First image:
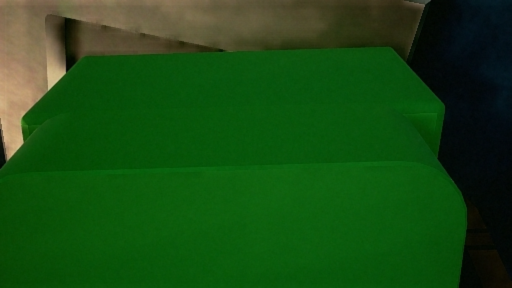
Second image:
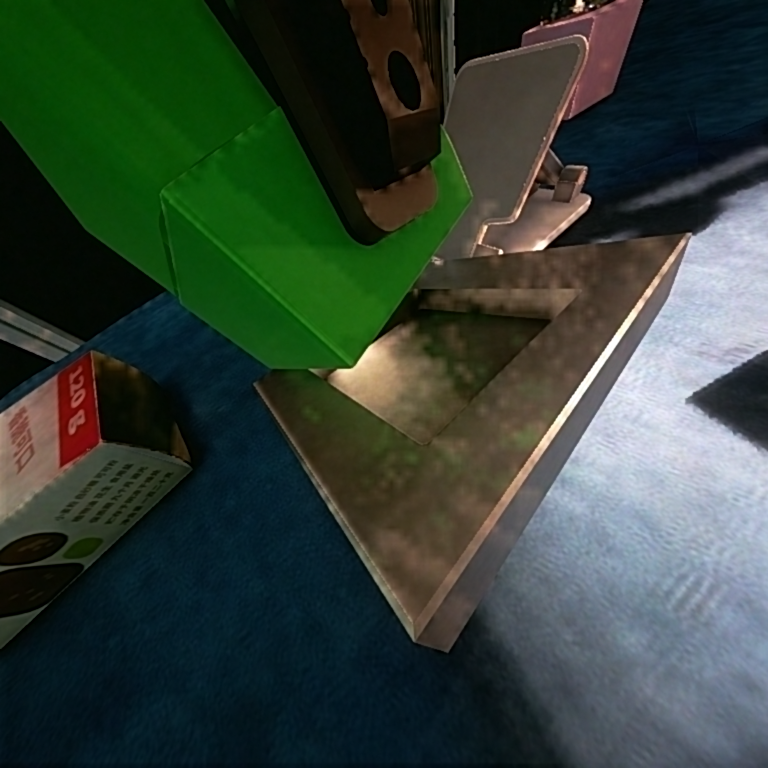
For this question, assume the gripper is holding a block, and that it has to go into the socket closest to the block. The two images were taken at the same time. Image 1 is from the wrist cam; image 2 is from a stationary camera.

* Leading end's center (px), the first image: [235, 183]
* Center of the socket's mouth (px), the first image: [171, 149]
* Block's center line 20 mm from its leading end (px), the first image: [233, 230]
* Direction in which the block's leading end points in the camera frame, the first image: [-0.01, -0.40, 0.92]
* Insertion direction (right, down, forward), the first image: [0.17, -0.58, 0.79]
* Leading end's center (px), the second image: [354, 300]
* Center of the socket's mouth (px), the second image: [417, 334]
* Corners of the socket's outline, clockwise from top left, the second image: [303, 365], [410, 288], [583, 288], [435, 455]
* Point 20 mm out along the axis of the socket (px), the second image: [398, 275]
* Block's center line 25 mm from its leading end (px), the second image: [296, 234]
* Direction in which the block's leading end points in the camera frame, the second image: [0.61, 0.59, 0.53]
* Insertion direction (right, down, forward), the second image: [0.36, 0.73, 0.59]
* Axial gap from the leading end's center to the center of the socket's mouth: 15 mm
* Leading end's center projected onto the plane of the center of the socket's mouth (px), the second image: [370, 336]
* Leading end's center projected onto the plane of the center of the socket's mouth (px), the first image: [247, 145]
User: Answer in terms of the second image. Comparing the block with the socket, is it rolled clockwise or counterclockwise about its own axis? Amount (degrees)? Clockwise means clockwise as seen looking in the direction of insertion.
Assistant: 10 deg counterclockwise
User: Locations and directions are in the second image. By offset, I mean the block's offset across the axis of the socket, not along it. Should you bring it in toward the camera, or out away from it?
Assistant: In toward the camera
